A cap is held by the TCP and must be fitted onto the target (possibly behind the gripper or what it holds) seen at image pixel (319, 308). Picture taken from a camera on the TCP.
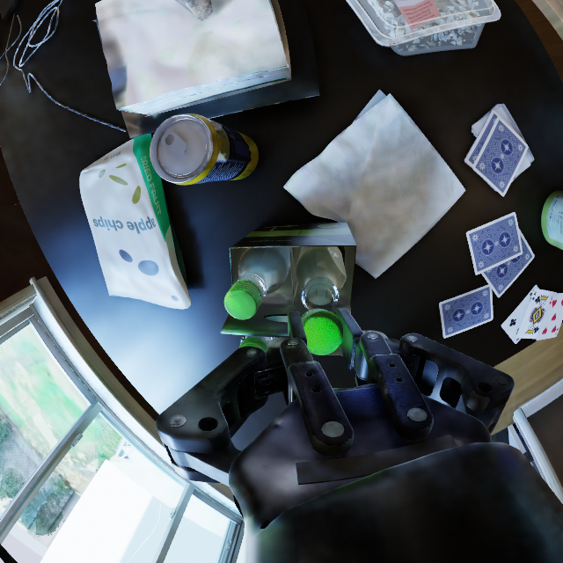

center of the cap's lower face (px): [317, 329]
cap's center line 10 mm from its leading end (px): [320, 331]
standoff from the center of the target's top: 27 mm
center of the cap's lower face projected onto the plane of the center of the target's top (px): [318, 309]

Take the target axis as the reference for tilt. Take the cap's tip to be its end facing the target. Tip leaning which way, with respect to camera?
Away from the camera.

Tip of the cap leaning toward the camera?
No

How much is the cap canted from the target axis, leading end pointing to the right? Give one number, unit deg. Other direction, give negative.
-11

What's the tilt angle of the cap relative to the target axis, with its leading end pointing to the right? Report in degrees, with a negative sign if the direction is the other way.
-11

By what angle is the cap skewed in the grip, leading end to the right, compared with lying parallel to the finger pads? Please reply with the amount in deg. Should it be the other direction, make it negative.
0

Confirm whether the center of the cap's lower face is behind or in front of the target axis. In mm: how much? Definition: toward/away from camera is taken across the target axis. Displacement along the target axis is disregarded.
1 mm behind
